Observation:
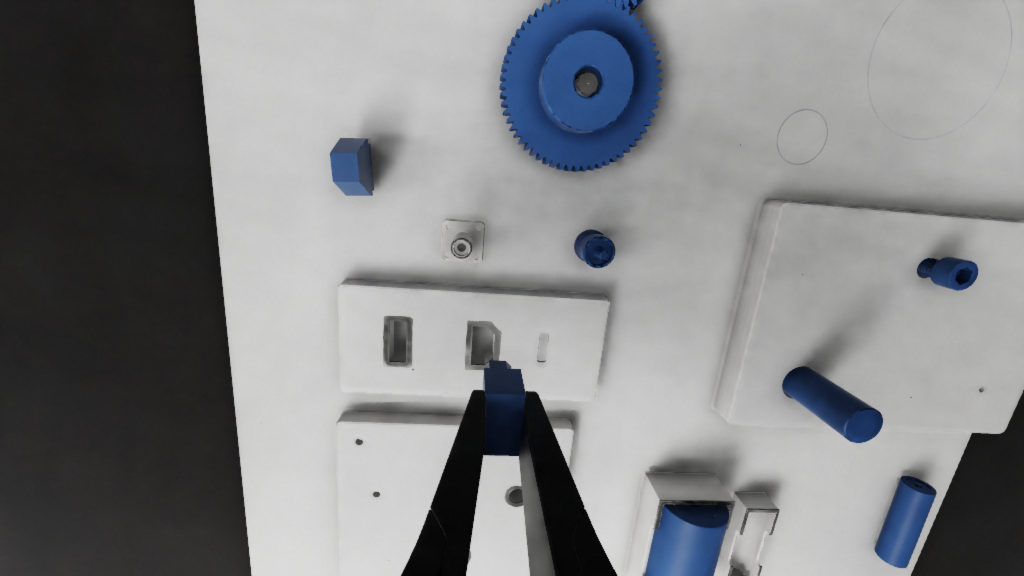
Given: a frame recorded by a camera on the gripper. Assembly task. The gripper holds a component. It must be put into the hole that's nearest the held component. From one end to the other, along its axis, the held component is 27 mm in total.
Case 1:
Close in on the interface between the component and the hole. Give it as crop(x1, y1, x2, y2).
crop(410, 270, 590, 450)
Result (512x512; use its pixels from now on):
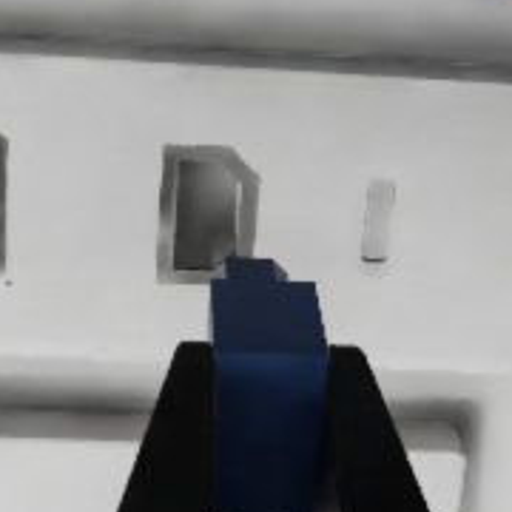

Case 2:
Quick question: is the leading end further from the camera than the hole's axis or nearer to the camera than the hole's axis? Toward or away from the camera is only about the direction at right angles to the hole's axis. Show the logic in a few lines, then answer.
Leading end at x=252, y=318, hole at x=207, y=216
Gap along the axis ≈ 38.7 mm
Pushed straight in, it lands at x=241, y=198
Its miss has a component of 16.7 px nearer to the camera
Scale that way ≈ 5.93 px/mm
Offset = 16.7 / 5.93 = 2.8 mm
So: Nearer

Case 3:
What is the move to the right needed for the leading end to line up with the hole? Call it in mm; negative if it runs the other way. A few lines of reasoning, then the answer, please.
Leading end at x=252, y=318, hole at x=207, y=216
Gap along the axis ≈ 38.7 mm
Pushed straight in, it lands at x=241, y=198
Its miss has a component of 35.0 px to the right
Scale that way ≈ 6.42 px/mm
Offset = 35.0 / 6.42 = 5.5 mm
So: -5.5

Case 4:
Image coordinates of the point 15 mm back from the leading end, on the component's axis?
x=258, y=382

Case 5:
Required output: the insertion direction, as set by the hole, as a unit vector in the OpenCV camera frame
[-0.07, -0.28, 0.96]

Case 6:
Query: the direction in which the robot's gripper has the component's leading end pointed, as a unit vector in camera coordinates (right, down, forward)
[-0.08, -0.28, 0.96]

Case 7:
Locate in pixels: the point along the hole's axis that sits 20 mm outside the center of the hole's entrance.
x=208, y=274

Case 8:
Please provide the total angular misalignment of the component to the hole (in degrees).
0
